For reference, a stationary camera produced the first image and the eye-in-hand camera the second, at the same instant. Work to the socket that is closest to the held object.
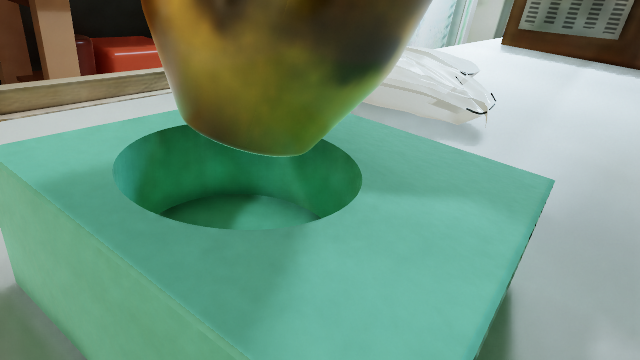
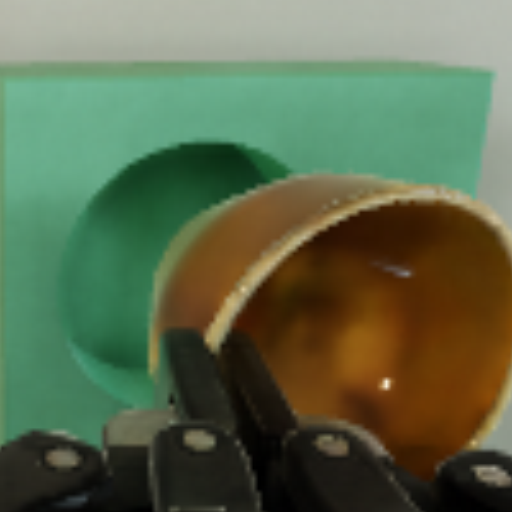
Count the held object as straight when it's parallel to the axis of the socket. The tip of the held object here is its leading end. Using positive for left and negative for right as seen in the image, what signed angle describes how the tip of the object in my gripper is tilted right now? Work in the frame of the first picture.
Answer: 12°

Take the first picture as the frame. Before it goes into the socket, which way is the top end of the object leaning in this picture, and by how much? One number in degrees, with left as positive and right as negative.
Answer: -12°

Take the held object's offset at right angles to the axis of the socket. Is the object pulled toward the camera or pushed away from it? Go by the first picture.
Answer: pushed

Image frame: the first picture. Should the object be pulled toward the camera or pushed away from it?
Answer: pulled

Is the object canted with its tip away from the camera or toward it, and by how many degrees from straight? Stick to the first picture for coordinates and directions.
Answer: Tip toward the camera, 3°

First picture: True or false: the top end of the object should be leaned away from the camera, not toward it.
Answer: False
